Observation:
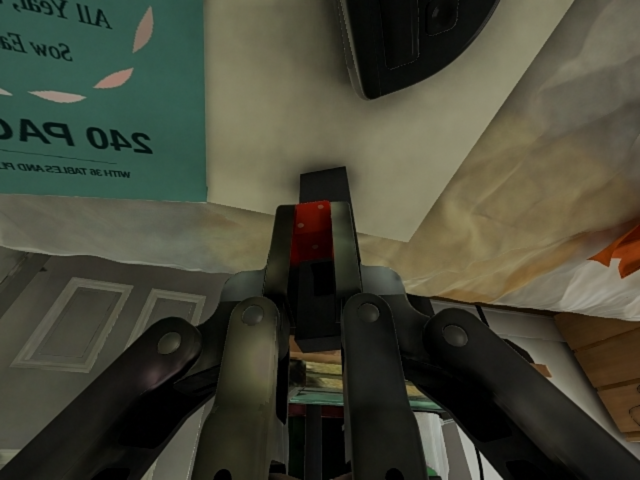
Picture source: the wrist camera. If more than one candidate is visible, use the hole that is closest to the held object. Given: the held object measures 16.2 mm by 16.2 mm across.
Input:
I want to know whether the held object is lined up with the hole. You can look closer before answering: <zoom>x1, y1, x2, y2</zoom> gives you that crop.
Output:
<zoom>230, 180, 380, 330</zoom>
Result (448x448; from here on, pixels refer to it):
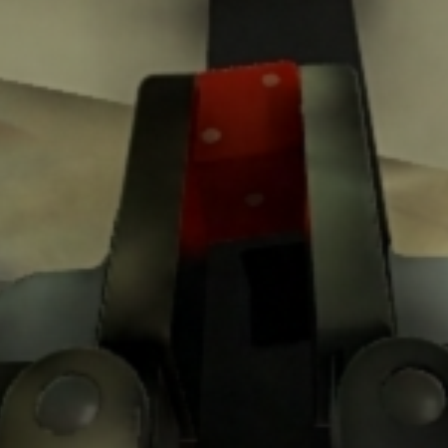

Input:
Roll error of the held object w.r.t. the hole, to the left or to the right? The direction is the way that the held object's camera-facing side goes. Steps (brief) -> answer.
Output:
Across its leading end, its midline runs from [190, 202] to [307, 185]
Matched to the hole, that would run from [190, 196] to [308, 191]
So it's rolled about 7° to the right
So: Right

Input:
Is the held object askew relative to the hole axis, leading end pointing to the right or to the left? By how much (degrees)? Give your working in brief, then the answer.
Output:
Leading end at [249, 193]
10 mm back along its center line: [244, 142]
If it were straight, that would be at [233, 143]
The difference has a component of 11.7 px to the right
At about 7.9 px/mm, that's 11.7 / 7.9 = 1.5 mm
Its tail end leans asin(1.5 / 10) = 9° that way, so its leading end points to the left
So: Left, 9°

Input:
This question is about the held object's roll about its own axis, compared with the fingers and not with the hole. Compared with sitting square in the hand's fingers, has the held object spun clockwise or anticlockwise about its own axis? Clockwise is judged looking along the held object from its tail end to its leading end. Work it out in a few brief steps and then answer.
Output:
Across its leading end, its midline runs from [190, 202] to [307, 185]
Square in the fingers, that would run from [190, 195] to [308, 191]
So it's rolled about 8° anticlockwise
So: Anticlockwise

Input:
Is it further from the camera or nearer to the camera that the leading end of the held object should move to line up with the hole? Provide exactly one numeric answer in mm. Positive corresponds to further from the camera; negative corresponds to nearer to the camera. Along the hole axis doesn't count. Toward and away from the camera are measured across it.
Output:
-1.9

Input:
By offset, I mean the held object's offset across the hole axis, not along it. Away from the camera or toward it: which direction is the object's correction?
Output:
Toward the camera.
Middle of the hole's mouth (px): [295, 290]
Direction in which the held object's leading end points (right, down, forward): [0.04, 0.67, 0.74]
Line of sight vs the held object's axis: 41°
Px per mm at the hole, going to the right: 6.5
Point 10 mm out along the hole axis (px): [284, 252]
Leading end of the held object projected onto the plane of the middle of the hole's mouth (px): [278, 284]
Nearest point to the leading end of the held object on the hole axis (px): [268, 199]
